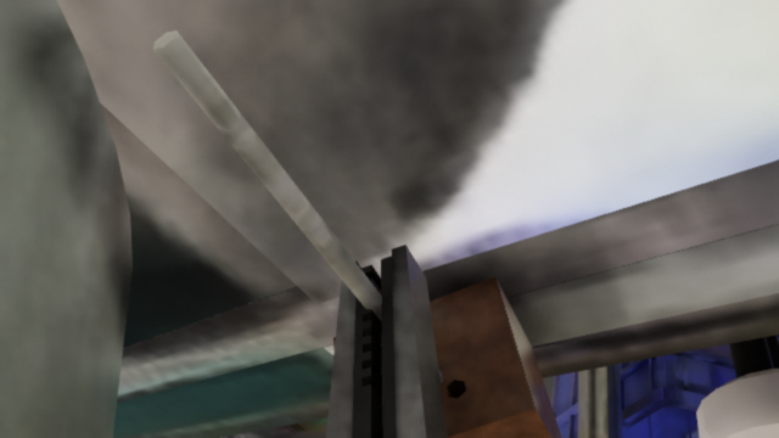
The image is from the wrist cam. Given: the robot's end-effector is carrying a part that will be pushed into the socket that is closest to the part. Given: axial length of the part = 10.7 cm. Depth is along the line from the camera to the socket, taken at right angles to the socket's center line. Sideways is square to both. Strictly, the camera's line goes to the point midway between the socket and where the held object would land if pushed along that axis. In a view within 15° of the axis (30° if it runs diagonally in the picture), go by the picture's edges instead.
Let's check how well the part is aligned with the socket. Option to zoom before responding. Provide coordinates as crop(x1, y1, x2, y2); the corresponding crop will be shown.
crop(370, 300, 500, 430)
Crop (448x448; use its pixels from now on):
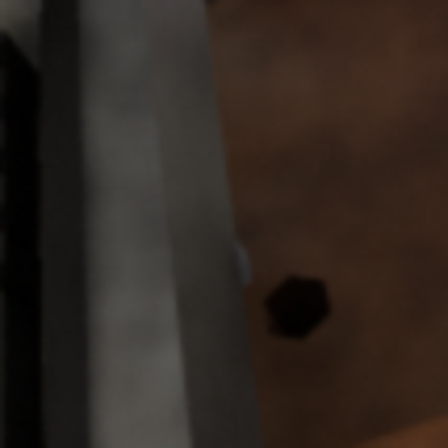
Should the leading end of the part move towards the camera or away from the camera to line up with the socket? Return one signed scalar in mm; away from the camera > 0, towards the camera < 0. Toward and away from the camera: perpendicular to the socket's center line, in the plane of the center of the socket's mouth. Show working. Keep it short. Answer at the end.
Leading end at [225, 275], socket at [296, 307]
Gap along the axis ≈ 0.3 mm
Pushed straight in, it lands at [226, 277]
Its miss has a component of 66.2 px away from the camera
Scale that way ≈ 11.48 px/mm
Offset = 66.2 / 11.48 = 5.8 mm
Answer: -5.8
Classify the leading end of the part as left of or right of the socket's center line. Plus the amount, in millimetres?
left, 2.8 mm
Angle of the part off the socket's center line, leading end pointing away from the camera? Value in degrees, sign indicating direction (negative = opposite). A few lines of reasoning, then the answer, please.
Leading end at [225, 275]
30 mm back along its center line: [55, 60]
If it were straight, that would be at [54, 39]
The difference has a component of 16.3 px towards the camera
At about 11.18 px/mm, that's 16.3 / 11.18 = 1.5 mm
Its tail end leans asin(1.5 / 30) = 3° that way, so its leading end points away from the camera
Answer: +3
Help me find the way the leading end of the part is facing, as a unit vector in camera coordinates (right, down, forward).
[0.41, 0.62, 0.67]
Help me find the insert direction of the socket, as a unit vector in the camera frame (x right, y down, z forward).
[0.41, 0.66, 0.63]
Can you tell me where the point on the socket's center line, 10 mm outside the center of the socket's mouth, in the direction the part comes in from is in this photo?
[245, 234]
